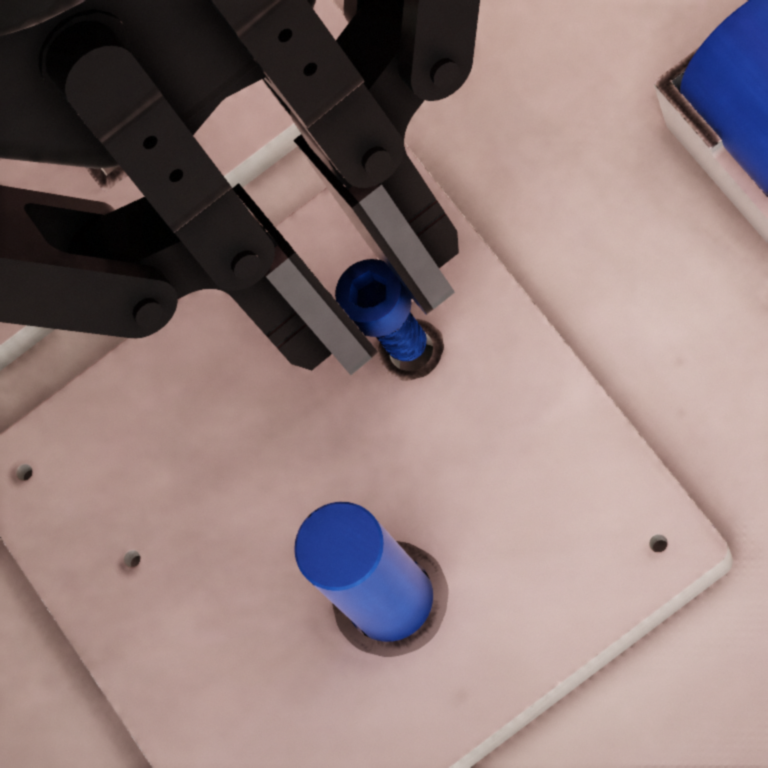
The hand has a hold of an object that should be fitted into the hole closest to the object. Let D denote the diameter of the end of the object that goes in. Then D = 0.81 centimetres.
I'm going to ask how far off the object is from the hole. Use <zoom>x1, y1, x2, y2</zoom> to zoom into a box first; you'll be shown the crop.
<zoom>330, 250, 470, 390</zoom>
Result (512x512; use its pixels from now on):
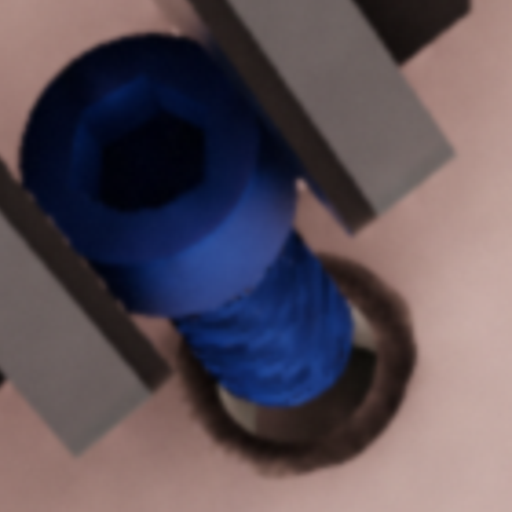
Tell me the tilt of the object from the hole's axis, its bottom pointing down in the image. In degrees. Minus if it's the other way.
+1
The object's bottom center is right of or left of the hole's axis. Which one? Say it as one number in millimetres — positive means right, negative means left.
0
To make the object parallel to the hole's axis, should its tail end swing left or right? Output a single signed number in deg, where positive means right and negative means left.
+2
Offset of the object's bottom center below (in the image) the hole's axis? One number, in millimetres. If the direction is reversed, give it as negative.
0
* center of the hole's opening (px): (295, 363)
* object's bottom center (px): (279, 337)
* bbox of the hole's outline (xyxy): [215, 285, 376, 441]
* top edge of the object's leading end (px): (279, 264)
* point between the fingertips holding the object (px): (125, 131)
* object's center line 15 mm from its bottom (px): (205, 238)
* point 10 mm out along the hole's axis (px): (254, 302)
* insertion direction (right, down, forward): [0.22, 0.31, 0.92]
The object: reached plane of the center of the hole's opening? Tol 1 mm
no
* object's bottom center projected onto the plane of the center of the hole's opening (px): (293, 358)
